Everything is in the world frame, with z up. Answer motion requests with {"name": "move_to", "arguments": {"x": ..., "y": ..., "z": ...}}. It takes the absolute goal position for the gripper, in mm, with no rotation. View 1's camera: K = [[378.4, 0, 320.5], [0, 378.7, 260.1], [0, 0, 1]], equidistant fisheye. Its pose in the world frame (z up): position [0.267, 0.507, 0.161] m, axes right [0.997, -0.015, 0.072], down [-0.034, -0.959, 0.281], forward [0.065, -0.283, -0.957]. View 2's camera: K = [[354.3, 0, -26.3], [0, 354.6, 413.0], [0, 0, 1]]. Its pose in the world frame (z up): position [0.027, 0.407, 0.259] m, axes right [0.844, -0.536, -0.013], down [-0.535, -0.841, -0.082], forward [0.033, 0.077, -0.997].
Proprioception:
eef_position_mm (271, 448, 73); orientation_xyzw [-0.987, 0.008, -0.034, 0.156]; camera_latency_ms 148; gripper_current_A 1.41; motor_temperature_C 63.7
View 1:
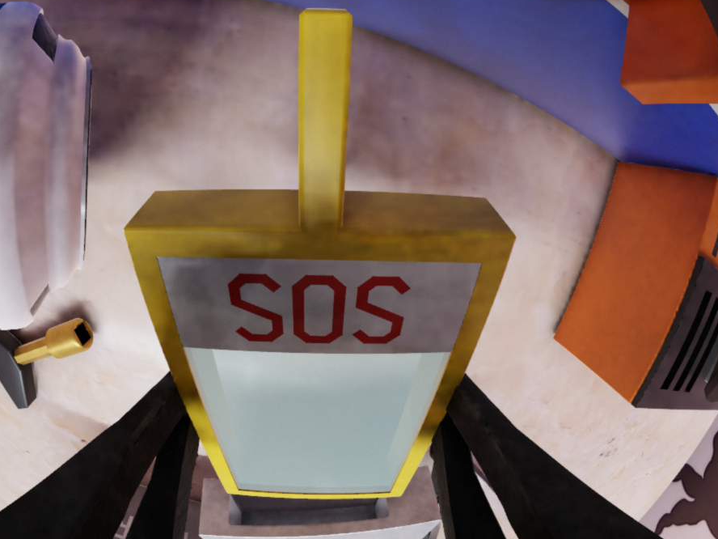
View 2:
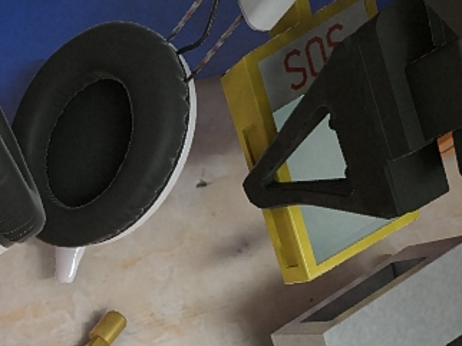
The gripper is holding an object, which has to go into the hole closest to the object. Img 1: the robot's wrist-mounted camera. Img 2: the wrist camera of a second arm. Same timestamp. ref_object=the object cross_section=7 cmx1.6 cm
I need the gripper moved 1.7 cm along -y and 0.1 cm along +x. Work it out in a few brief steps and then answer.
Now at (271, 448, 73)
Move by (1, -17, 0)
x: 271 + 1 = 272
y: 448 - 17 = 431
z: 73 + 0 = 73
Answer: {"name": "move_to", "arguments": {"x": 272, "y": 431, "z": 73}}
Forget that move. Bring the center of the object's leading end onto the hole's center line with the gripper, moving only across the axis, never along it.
{"name": "move_to", "arguments": {"x": 268, "y": 447, "z": 77}}
